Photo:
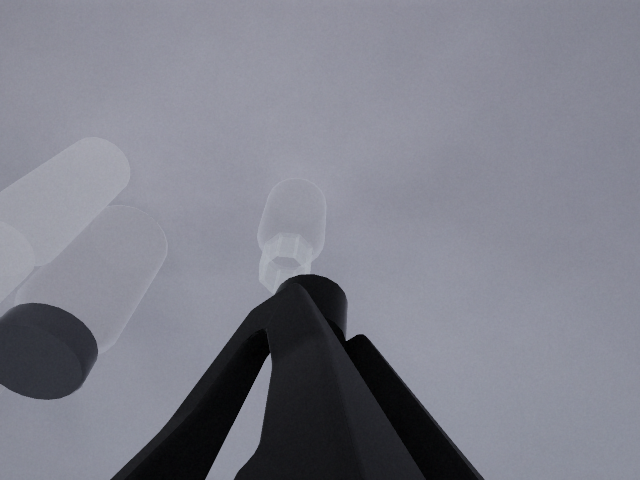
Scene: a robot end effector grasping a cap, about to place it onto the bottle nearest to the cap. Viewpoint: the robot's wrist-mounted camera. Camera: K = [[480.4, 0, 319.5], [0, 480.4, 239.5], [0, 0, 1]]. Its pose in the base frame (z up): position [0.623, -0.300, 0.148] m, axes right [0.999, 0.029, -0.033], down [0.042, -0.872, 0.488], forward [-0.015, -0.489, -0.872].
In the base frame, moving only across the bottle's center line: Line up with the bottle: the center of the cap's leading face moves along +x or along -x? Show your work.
Move right ≈ -7.7 mm, along [1.00, -0.10, 0.00]
Move farther from the camera ≈ -2.8 mm, along [-0.10, -1.00, 0.00]
x: -7.7 × 1.0 + -2.8 × -0.1 = -7.4 mm
Final answer: -x
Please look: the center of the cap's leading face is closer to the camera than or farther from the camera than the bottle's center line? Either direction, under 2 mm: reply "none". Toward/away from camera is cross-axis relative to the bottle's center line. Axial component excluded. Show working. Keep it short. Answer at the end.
Leading end at [311, 302], bottle at [284, 274]
Gap along the axis ≈ 6.8 mm
Pushed straight on, it lands at [312, 286]
Its miss has a component of 8.8 px farther from the camera
Scale that way ≈ 3.18 px/mm
Offset = 8.8 / 3.18 = 2.8 mm
Final answer: farther
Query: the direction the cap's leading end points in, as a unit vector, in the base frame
[0.05, 0.09, -0.99]
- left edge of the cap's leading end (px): [274, 296]
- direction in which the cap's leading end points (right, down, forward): [0.09, -0.56, 0.82]
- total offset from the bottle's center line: 8.2 mm
